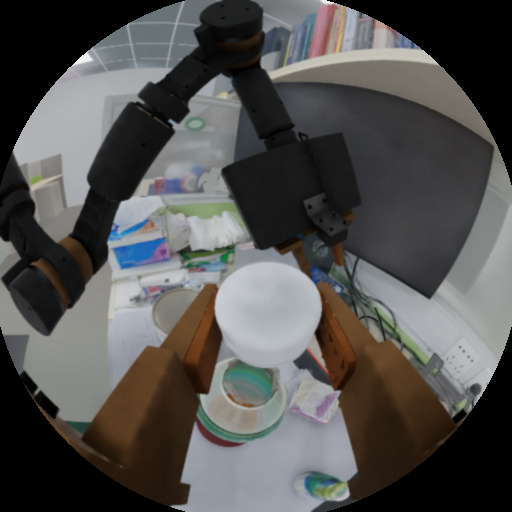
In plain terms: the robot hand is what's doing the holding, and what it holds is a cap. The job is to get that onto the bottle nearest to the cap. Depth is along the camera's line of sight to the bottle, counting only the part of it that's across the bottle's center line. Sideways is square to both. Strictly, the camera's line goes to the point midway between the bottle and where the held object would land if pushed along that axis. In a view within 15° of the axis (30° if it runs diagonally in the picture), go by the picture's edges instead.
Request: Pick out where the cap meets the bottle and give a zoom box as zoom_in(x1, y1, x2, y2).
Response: zoom_in(150, 220, 340, 410)
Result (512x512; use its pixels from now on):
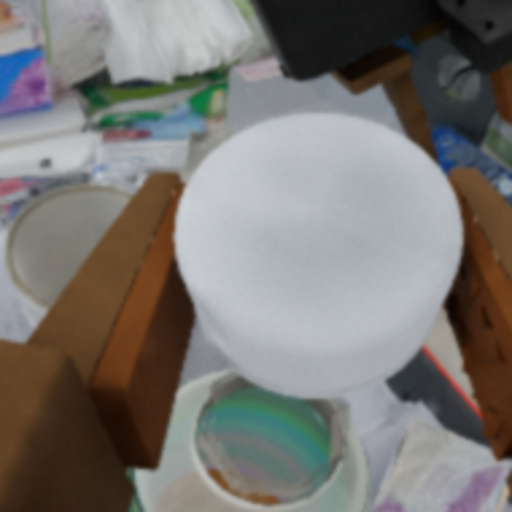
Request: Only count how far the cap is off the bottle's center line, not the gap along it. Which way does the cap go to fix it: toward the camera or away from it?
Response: Toward the camera, 7.5 mm.
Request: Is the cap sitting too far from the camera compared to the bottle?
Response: Yes
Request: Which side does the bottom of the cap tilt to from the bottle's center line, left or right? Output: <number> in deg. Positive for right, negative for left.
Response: 7.3
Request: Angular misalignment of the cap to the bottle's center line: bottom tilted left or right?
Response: right
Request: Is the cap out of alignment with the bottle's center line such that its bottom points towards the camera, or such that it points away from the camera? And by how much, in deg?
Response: away, 14.1 degrees
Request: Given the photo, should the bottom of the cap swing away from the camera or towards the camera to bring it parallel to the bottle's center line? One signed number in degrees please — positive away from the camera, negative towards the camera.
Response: -14.1
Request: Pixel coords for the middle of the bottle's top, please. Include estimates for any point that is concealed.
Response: (278, 420)
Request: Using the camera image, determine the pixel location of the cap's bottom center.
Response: (317, 281)
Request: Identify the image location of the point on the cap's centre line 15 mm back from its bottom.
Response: (319, 216)
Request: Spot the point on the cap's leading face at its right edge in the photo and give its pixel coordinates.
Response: (435, 316)
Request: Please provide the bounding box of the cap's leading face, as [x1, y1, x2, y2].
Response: [195, 184, 438, 399]
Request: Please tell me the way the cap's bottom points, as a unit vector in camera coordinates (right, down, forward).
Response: [0.04, 0.73, 0.68]
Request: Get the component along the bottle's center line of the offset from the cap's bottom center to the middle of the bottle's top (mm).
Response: 29.7 mm
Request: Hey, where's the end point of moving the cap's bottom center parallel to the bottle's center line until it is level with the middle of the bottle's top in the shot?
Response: (279, 378)
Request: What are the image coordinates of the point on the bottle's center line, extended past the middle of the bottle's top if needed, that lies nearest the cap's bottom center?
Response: (319, 336)
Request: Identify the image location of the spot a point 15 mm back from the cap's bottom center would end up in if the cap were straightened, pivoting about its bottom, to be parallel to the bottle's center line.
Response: (347, 197)
